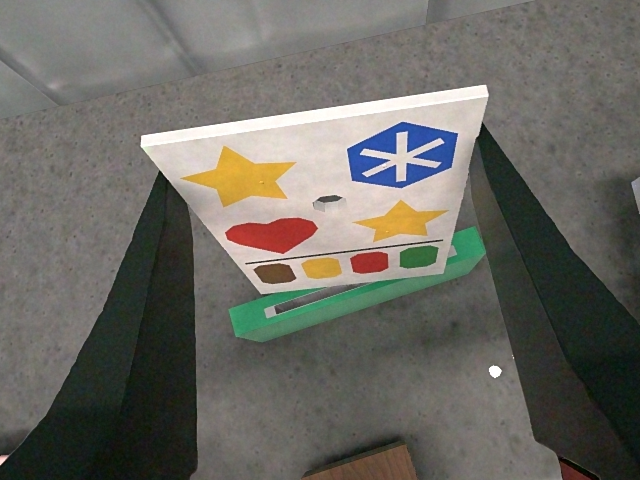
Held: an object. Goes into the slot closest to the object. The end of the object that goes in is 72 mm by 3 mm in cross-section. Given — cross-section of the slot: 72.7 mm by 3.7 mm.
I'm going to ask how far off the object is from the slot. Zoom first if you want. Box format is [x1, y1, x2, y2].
[170, 60, 480, 370]
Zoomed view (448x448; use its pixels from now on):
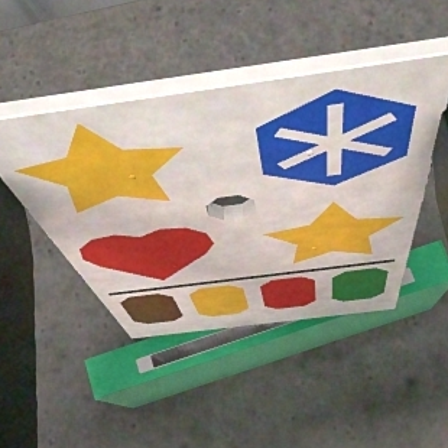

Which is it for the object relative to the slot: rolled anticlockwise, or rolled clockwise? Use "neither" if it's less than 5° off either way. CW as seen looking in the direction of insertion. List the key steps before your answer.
Across its bottom, its midline runs from [132, 333] to [393, 304]
Matched to the slot, that would run from [136, 359] to [385, 278]
So it's rolled about 12° clockwise
=> Clockwise

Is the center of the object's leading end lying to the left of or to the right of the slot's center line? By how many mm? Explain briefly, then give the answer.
Bottom at [260, 319], slot at [273, 320]
Gap along the axis ≈ 7.0 mm
Pushed straight in, it lands at [262, 323]
Its miss has a component of 11.7 px to the left
Scale that way ≈ 3.56 px/mm
Offset = 11.7 / 3.56 = 3.3 mm
=> Left, 3.3 mm

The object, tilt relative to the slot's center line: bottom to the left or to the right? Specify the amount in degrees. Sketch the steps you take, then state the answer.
Bottom at [260, 319]
50 mm back along its center line: [240, 241]
If it were straight, that would be at [244, 277]
The difference has a component of 3.5 px to the left
At about 4.81 px/mm, that's 3.5 / 4.81 = 0.7 mm
Its tail end leans asin(0.7 / 50) = 1° that way, so its bottom points to the right
=> Right, 1°

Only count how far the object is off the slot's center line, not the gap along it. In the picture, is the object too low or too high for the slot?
It's too low in the picture.

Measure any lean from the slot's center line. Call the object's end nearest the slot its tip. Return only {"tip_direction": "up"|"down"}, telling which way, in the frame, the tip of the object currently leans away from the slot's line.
{"tip_direction": "down"}

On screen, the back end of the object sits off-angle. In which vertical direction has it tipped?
Up
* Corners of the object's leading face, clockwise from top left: [132, 328], [392, 298], [394, 309], [132, 338]
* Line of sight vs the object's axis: 19°
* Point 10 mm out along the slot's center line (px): [272, 314]
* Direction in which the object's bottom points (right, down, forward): [0.14, 0.40, 0.91]
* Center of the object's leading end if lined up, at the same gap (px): [272, 316]
